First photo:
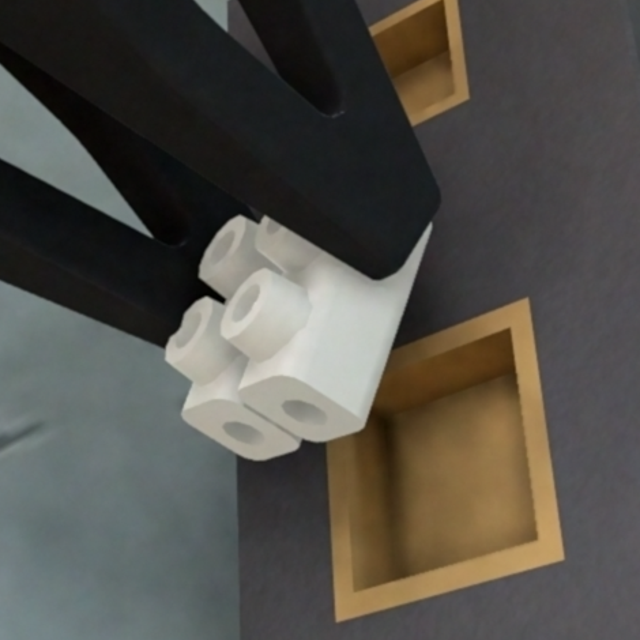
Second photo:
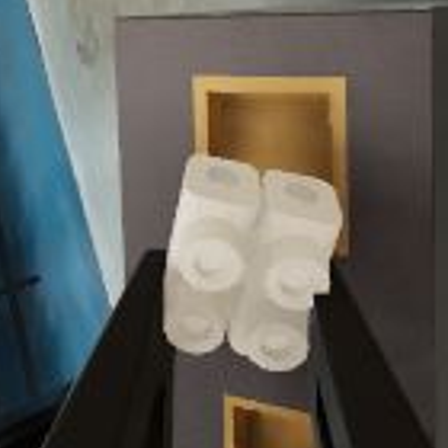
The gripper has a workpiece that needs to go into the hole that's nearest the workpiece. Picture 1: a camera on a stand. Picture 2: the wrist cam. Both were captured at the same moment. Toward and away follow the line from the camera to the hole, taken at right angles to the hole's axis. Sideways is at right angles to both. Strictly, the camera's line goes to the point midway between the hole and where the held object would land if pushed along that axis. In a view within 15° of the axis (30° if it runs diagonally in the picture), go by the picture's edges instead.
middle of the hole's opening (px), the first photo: (432, 459)
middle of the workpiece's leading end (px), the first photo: (344, 347)
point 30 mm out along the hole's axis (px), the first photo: (259, 349)
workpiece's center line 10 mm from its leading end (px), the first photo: (268, 297)
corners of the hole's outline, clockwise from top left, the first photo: (341, 391), (510, 326), (538, 540), (353, 592)
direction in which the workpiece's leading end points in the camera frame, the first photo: [0.81, 0.51, 0.29]
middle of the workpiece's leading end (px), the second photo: (242, 233)
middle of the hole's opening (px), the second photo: (267, 162)
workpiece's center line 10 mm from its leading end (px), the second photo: (243, 281)
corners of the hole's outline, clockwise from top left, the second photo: (206, 91), (330, 94), (333, 238), (210, 224)
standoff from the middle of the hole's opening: 16 mm
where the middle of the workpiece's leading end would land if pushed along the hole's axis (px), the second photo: (265, 197)
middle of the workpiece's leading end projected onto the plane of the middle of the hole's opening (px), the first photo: (431, 405)
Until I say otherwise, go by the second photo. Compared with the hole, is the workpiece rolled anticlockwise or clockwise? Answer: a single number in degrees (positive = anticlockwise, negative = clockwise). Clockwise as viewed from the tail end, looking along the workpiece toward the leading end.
-15.8
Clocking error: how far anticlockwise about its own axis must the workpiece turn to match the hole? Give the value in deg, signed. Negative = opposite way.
15.8
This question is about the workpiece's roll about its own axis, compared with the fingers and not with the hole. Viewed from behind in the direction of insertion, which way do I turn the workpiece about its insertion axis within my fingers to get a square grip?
Anticlockwise
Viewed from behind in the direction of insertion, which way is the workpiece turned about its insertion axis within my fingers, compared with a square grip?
Clockwise
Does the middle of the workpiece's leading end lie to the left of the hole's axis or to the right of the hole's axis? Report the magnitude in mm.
0 mm
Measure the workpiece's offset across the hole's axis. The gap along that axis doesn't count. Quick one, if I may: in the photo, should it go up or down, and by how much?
Up, 6 mm
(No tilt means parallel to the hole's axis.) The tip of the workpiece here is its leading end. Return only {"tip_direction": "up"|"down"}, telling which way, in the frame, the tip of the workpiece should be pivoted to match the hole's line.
{"tip_direction": "down"}
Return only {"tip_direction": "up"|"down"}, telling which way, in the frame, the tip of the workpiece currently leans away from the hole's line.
{"tip_direction": "up"}
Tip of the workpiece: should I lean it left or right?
Right.
